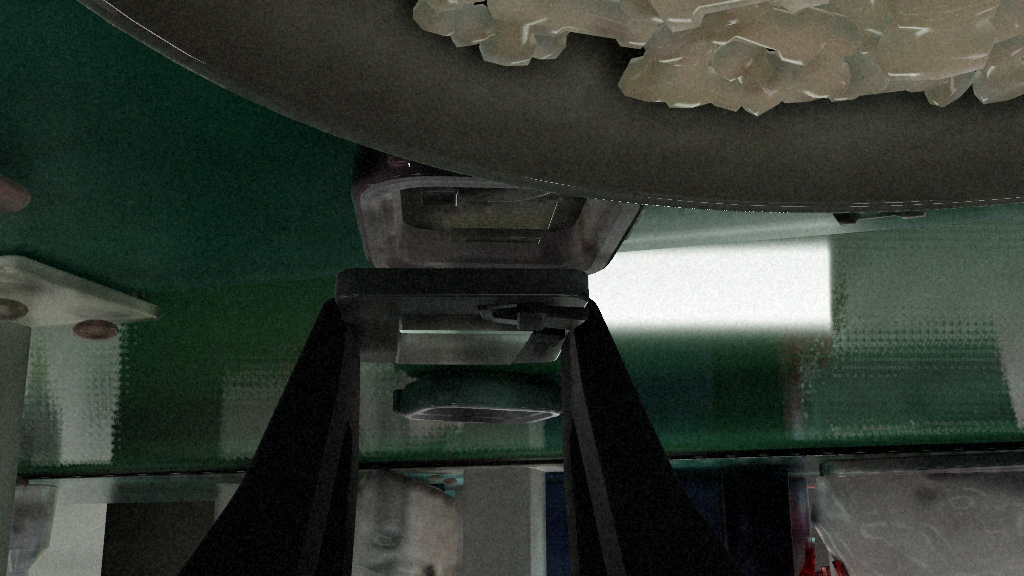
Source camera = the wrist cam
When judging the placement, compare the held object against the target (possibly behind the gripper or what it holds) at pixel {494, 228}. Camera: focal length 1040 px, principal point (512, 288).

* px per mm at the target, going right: 7.6

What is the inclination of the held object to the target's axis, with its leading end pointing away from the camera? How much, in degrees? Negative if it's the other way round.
1

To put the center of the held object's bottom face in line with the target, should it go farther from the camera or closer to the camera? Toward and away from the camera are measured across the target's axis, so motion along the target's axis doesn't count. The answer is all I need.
closer

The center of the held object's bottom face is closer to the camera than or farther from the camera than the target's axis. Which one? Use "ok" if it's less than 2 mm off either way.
ok

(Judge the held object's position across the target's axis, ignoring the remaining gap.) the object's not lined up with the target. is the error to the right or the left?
to the left

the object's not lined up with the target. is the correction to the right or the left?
to the right

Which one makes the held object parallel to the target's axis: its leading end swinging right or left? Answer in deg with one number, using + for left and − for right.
-1
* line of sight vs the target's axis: 72°
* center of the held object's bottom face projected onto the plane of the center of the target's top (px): (460, 231)
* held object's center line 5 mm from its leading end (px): (460, 347)

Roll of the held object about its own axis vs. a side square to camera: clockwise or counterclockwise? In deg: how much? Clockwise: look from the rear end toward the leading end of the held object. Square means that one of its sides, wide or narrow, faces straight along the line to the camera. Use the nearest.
1° clockwise
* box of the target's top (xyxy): [378, 174, 620, 268]
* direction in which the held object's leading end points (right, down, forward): [-0.02, -0.96, 0.27]
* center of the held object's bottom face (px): (460, 309)
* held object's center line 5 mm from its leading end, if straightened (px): (459, 347)

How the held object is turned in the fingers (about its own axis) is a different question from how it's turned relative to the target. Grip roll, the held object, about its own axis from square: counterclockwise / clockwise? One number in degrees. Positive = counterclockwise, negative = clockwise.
-1

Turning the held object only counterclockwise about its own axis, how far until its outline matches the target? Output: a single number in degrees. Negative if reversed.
-1
